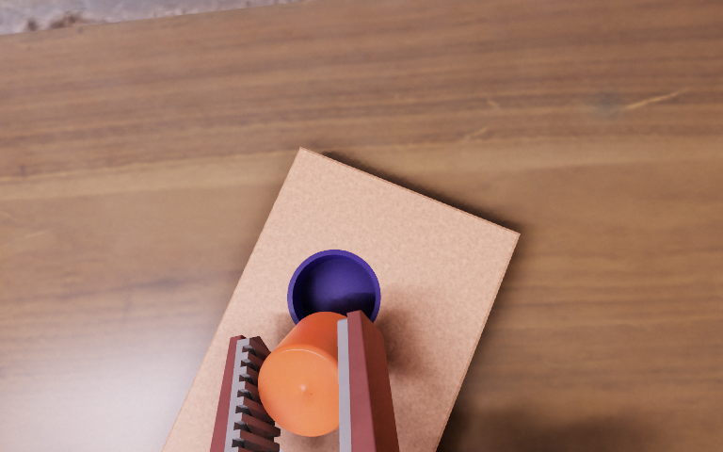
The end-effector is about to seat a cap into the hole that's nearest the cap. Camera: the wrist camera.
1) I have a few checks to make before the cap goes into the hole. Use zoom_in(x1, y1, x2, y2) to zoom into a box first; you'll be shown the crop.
zoom_in(190, 102, 540, 452)
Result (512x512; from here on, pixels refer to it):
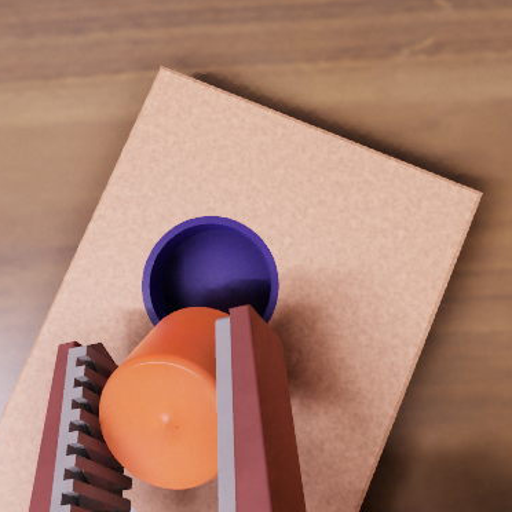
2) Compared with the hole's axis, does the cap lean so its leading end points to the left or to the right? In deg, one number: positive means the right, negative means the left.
9
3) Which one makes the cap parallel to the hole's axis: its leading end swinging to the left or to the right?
left
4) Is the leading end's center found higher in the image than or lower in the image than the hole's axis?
lower
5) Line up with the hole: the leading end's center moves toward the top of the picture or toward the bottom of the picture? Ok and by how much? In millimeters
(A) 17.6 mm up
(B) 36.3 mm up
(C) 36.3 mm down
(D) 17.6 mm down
A
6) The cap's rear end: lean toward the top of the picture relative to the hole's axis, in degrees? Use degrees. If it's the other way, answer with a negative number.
-18
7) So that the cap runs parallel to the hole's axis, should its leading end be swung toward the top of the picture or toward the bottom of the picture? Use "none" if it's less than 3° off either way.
down
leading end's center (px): (204, 366)
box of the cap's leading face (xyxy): [144, 306, 265, 425]
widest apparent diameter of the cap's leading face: 127 px
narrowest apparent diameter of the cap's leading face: 112 px
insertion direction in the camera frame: [0.08, 0.16, 0.98]
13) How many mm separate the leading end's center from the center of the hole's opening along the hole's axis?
Hard to tell from nearly end-on: roughly 0 to 15 mm. A look from the side would settle it.
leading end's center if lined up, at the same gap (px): (206, 284)
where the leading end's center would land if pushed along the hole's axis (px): (207, 364)
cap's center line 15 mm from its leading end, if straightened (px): (192, 375)
